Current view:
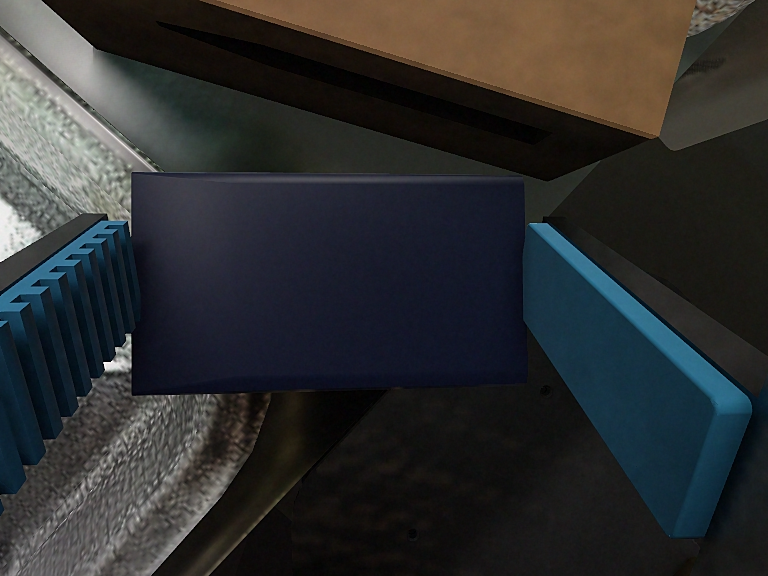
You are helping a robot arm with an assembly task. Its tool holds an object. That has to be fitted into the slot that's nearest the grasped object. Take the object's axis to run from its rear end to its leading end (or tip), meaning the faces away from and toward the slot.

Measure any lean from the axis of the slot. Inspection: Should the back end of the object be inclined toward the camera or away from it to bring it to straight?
The back end should be inclined 5° away from the camera.

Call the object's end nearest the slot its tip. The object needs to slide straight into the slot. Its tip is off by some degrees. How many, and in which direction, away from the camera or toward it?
5 degrees, away from the camera.

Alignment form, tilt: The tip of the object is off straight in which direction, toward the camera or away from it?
The tip is off straight by 5° away from the camera.

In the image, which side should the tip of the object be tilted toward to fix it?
Right

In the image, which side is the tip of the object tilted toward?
Left

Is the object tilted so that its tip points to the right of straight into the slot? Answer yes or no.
no

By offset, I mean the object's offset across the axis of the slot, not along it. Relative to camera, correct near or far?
Far
